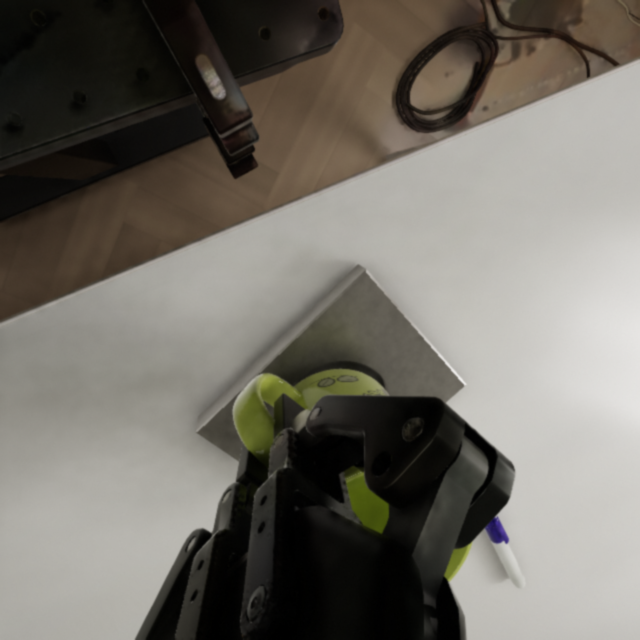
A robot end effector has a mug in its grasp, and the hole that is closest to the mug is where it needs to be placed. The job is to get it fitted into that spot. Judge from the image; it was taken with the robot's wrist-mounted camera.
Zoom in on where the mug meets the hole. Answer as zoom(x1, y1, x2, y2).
zoom(180, 270, 530, 620)
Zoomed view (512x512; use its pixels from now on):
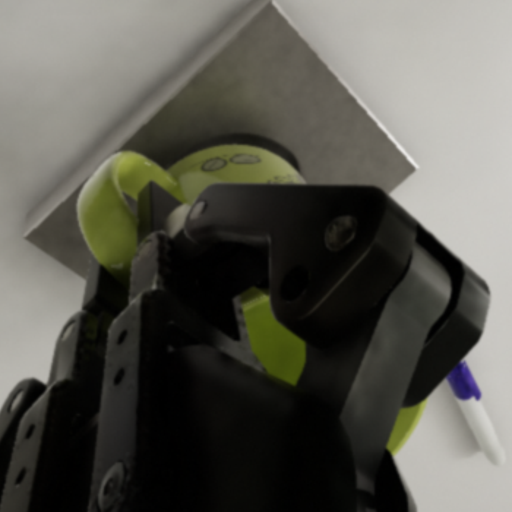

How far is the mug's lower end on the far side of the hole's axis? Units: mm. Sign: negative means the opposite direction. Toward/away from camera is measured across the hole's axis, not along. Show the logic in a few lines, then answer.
Leading end at [226, 227], hole at [229, 210]
Gap along the axis ≈ 22.5 mm
Pushed straight in, it lands at [215, 200]
Its miss has a component of 14.5 px towards the camera
Scale that way ≈ 1.65 px/mm
Offset = 14.5 / 1.65 = 8.8 mm
=> -8.8

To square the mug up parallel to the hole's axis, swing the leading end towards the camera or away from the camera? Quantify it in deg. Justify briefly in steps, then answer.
Leading end at [226, 227]
50 mm back along its center line: [255, 302]
If it were straight, that would be at [258, 307]
The difference has a component of 5.8 px towards the camera
At about 2.04 px/mm, that's 5.8 / 2.04 = 2.8 mm
Its tail end leans asin(2.8 / 50) = 3° that way, so its leading end points away from the camera
=> 3 deg towards

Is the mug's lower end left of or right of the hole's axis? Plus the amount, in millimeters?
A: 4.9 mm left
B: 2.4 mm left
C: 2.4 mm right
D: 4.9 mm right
A
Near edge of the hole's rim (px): [201, 141]
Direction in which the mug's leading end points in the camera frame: [-0.18, -0.28, 0.94]
